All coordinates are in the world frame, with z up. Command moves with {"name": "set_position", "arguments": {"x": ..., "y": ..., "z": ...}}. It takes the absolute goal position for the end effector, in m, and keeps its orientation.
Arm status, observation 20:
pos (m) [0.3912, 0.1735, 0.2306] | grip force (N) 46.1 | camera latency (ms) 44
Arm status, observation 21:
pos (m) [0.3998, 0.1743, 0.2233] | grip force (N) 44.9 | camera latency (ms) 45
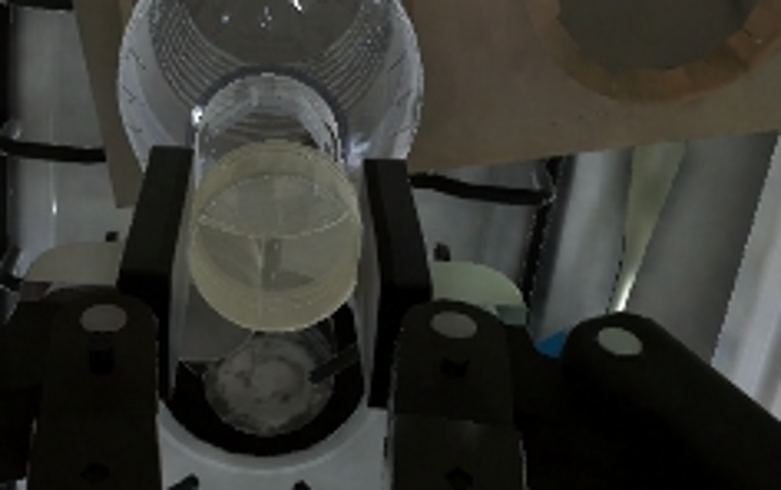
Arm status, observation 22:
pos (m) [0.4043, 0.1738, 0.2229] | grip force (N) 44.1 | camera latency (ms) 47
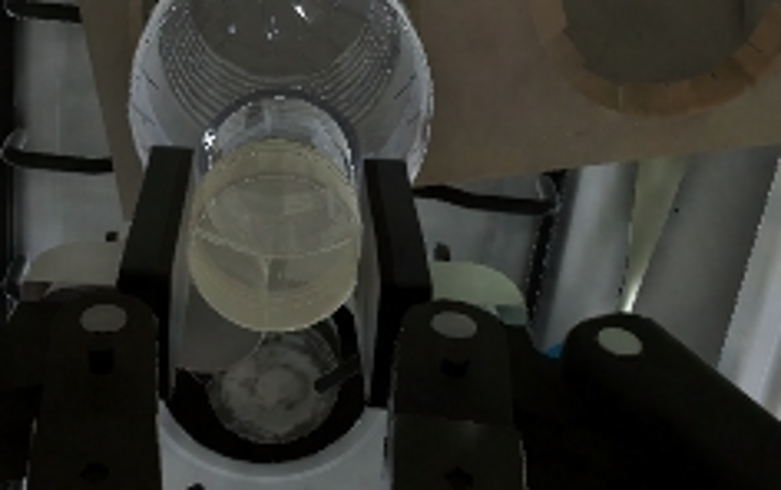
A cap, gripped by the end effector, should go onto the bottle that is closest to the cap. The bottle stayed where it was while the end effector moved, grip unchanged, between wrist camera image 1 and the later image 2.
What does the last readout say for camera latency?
47 ms

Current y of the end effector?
0.1738

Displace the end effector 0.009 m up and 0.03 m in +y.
{"name": "set_position", "arguments": {"x": 0.4043, "y": 0.2038, "z": 0.2319}}
